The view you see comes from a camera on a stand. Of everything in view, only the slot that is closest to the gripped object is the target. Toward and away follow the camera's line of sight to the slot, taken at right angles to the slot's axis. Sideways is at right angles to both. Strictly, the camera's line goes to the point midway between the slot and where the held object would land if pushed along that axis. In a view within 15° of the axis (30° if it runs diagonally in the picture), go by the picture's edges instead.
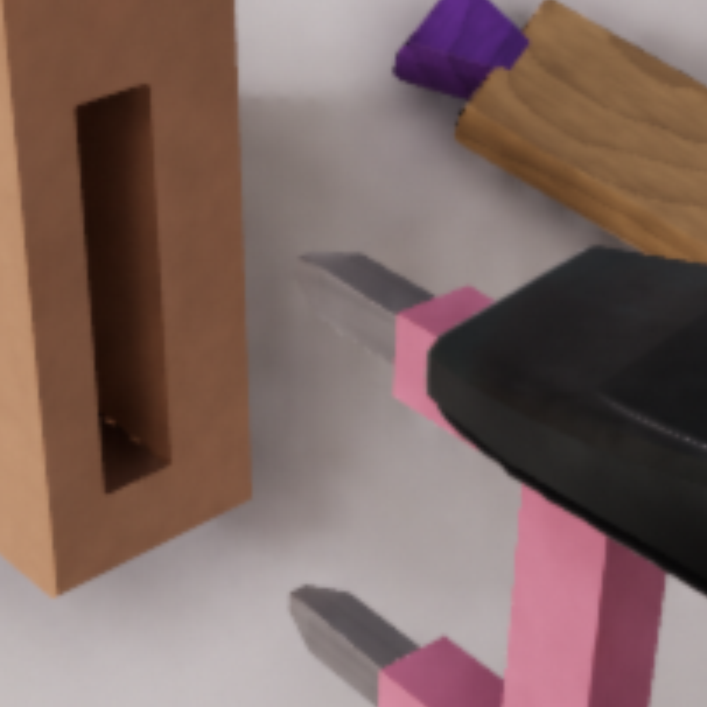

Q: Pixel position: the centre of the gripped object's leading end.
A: (300, 438)
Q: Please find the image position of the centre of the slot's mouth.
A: (126, 297)
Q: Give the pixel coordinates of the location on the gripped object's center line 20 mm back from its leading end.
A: (449, 542)
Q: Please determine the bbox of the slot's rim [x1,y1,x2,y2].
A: [74, 82, 171, 496]
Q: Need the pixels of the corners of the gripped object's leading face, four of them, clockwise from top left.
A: (290, 253), (318, 243), (308, 602), (283, 615)
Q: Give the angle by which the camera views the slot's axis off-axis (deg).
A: 43
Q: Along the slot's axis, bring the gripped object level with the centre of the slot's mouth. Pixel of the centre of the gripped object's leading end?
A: (115, 319)
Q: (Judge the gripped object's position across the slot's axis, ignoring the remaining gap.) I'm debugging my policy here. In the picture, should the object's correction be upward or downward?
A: Upward
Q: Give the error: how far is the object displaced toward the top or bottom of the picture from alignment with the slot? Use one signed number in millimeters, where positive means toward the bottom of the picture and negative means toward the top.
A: +2.5 mm
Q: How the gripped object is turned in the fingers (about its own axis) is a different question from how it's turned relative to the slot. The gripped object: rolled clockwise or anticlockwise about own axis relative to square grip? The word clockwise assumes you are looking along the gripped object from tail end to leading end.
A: clockwise
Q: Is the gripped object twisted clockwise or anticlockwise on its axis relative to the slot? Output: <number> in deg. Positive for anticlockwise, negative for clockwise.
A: -2
